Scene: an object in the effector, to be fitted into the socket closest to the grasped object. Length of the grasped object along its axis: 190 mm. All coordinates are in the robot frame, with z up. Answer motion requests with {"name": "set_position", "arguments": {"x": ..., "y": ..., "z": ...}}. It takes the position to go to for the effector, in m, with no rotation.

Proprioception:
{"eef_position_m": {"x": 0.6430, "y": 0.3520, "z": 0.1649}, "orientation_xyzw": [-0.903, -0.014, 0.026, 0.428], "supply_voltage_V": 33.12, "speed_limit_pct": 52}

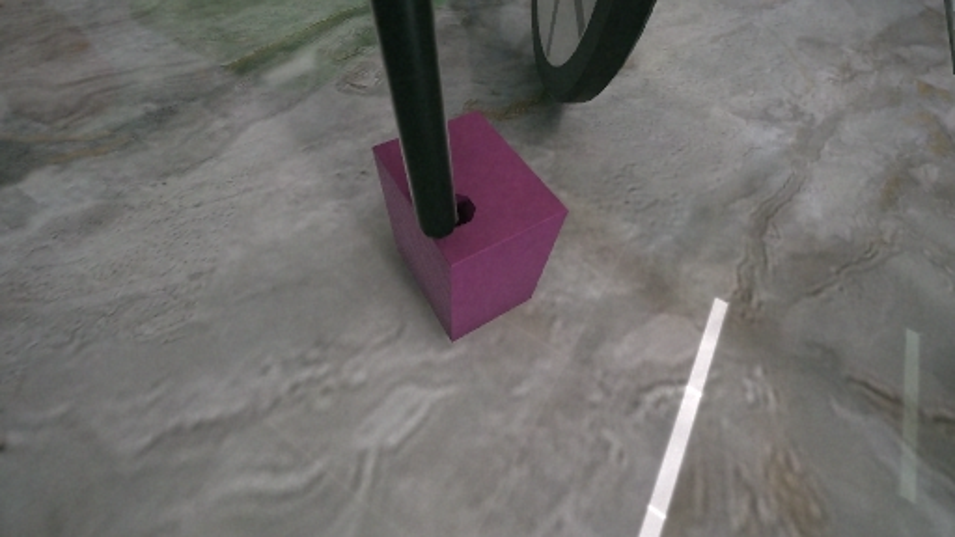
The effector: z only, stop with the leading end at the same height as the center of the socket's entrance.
{"name": "set_position", "arguments": {"x": 0.6430, "y": 0.3520, "z": 0.1639}}

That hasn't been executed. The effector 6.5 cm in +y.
{"name": "set_position", "arguments": {"x": 0.6430, "y": 0.4170, "z": 0.1649}}
